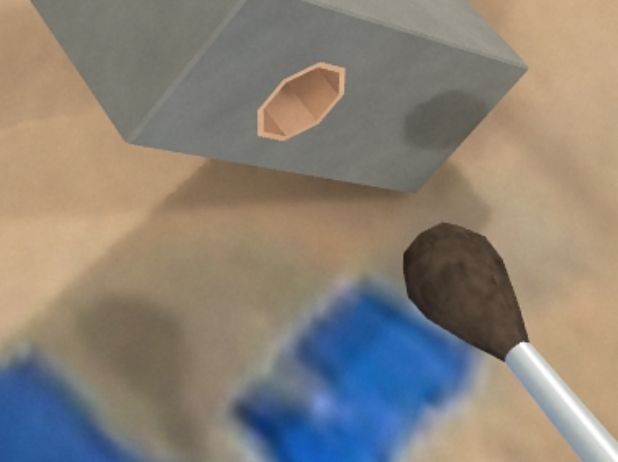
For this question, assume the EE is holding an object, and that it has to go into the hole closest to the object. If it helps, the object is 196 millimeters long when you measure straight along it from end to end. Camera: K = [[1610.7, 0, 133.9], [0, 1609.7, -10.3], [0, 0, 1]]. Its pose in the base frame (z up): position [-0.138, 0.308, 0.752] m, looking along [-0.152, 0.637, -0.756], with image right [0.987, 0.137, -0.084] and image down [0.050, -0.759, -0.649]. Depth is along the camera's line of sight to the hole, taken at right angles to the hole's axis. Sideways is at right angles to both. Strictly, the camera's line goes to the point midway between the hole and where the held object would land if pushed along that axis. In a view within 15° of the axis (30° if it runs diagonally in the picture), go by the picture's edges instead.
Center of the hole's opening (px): [301, 102]
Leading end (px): [424, 239]
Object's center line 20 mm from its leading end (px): [517, 353]
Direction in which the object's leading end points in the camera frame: [-0.45, -0.59, 0.67]
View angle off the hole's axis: 60°
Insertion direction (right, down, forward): [-0.47, -0.64, 0.60]
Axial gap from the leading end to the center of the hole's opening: 30 mm
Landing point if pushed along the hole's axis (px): [301, 84]

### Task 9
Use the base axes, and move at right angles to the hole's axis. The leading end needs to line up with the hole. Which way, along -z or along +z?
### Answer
-z

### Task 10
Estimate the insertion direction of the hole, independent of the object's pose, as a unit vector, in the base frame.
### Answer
[-0.59, 0.81, 0.00]

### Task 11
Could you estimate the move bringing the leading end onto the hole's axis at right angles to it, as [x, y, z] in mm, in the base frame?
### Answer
[0.0, 0.0, -4.3]

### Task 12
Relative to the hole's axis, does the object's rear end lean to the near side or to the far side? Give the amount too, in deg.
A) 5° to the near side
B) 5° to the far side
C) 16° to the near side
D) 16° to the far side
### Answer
A

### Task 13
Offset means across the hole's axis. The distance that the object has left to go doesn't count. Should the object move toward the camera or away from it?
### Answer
away

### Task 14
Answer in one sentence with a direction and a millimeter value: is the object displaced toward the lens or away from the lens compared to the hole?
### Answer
It is displaced 4 mm toward the lens.
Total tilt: 5°
